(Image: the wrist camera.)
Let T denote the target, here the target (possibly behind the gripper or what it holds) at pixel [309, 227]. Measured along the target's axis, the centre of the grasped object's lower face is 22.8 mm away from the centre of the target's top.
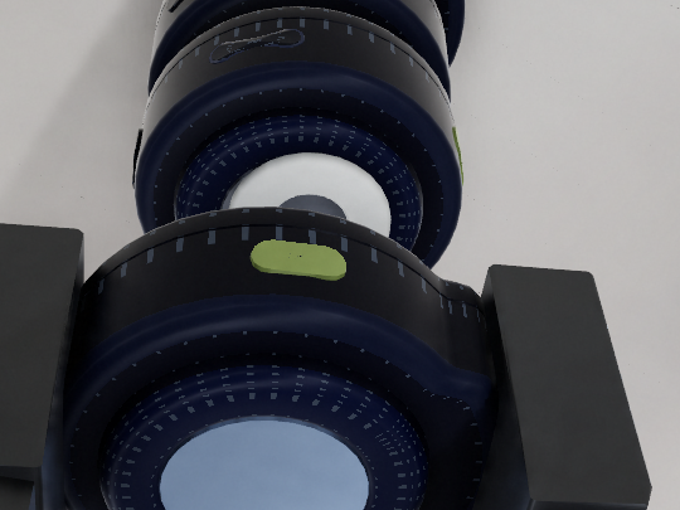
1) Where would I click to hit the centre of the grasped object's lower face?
(278, 363)
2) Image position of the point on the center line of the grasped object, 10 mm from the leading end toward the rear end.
(278, 467)
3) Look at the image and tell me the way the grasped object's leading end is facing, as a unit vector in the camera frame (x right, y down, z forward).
[-0.04, -0.70, 0.71]
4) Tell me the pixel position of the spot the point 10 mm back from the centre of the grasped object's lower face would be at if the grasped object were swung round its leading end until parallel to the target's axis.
(276, 468)
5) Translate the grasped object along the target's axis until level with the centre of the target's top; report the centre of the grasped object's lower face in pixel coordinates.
(283, 170)
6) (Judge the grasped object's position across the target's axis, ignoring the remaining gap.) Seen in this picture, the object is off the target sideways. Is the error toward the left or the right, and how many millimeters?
Toward the left, 2 mm
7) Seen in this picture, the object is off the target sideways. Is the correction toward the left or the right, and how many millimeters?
Toward the right, 2 mm
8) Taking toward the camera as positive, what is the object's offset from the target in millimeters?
6 mm
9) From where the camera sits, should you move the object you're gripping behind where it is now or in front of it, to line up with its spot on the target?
Behind
